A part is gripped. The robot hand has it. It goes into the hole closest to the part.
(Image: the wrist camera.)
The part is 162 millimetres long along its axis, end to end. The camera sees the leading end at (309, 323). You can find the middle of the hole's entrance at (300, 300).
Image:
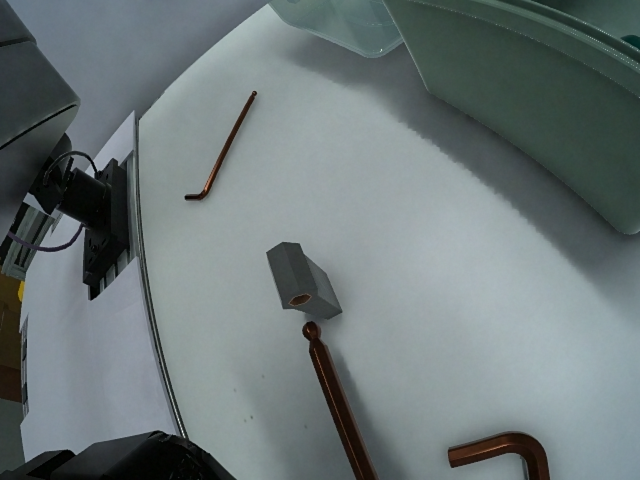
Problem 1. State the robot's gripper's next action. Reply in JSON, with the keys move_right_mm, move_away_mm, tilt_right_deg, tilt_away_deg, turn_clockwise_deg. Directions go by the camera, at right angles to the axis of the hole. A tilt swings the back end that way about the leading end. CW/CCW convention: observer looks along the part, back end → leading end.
{"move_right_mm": -0.2, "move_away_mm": 0.2, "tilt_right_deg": 1, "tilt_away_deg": -1, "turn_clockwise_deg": 0}
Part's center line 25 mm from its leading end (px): (327, 374)
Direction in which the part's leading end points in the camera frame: [-0.32, -0.78, 0.53]
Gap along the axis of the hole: 12.5 mm
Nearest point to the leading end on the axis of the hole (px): (308, 323)
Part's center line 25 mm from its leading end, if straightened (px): (328, 373)
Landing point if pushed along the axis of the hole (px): (300, 299)
